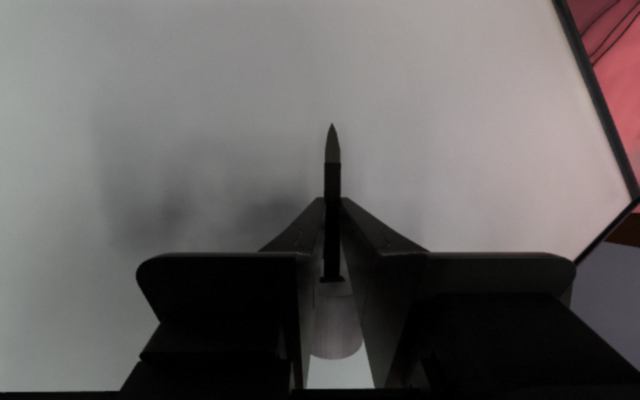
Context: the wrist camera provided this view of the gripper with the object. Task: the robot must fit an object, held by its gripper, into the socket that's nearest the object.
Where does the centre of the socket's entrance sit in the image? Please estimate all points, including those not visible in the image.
[331, 279]
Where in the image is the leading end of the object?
[331, 277]
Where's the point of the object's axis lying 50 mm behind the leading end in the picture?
[332, 182]
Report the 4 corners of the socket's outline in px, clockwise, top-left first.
[317, 277], [342, 275], [346, 281], [319, 283]
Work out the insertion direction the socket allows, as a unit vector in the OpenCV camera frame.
[-0.03, 1.00, 0.07]
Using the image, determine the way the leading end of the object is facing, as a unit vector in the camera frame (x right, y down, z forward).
[-0.01, 1.00, 0.07]
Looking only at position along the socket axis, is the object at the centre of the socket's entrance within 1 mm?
Yes
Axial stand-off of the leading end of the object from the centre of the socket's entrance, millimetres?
1 mm
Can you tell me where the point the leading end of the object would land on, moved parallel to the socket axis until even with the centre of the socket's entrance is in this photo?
[331, 279]
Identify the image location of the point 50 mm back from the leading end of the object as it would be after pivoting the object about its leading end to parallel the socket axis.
[335, 182]
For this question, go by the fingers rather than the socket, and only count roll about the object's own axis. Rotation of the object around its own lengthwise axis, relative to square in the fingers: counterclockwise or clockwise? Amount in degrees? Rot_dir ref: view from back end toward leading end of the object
Hard to tell from this view: somewhere between 13.0 degrees clockwise and 17.0 degrees counterclockwise. A closer look or another angle would help.
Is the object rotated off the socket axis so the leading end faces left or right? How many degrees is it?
Right, 1.5 degrees
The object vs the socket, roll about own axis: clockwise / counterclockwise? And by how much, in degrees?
Unclear from this view: probably between 11.0 degrees clockwise and 19.0 degrees counterclockwise. A closer look or another angle would help.
